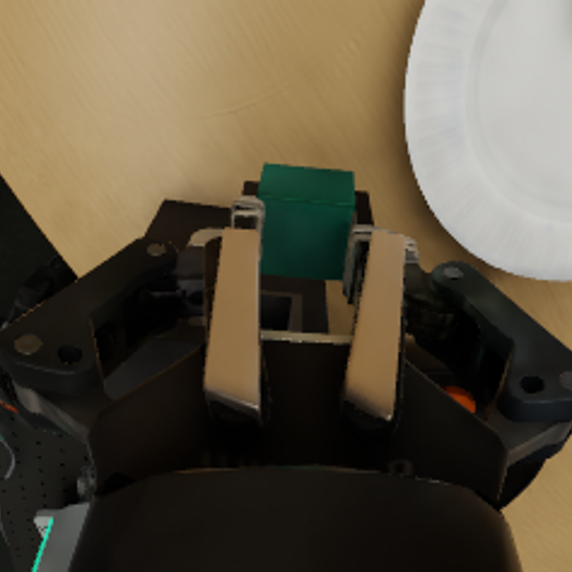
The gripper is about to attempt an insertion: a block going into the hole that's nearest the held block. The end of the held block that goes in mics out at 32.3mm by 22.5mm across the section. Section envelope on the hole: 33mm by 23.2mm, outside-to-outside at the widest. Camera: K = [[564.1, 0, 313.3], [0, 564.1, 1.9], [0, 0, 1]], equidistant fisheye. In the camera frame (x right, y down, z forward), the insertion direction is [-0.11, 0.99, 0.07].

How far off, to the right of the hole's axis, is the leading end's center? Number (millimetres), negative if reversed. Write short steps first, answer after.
Leading end at (299,258), hole at (247,309)
Gap along the axis ≈ 24.0 mm
Pushed straight in, it lands at (293,310)
Its miss has a component of 45.1 px right
Scale that way ≈ 2.64 px/mm
Offset = 45.1 / 2.64 = 17.1 mm
Answer: 17.1
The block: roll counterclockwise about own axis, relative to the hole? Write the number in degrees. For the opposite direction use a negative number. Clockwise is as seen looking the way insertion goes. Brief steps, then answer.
Across its leading end, its midline runs from (255,254) to (343,262)
Matched to the hole, that would run from (255,255) to (343,261)
So it's rolled about 2° clockwise
Answer: -2
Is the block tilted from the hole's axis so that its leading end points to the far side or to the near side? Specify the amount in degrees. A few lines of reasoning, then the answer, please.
If it were straight, the block would be seen about 60° from end-on
It's seen about 50° from end-on
Its rear end leans 60 - 50 = 10° to the near side, so its leading end points to the far side
Answer: Far side, 10°
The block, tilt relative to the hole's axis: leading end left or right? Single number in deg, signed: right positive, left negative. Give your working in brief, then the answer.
Leading end at (299,258)
30 mm back along its center line: (306,192)
If it were straight, that would be at (308,185)
The difference has a component of 1.9 px left
At about 2.91 px/mm, that's 1.9 / 2.91 = 0.7 mm
Its rear end leans asin(0.7 / 30) = 1° that way, so its leading end points right
Answer: 1
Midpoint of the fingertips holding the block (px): (303,209)
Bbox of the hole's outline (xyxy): [199, 287, 291, 331]
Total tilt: 10°
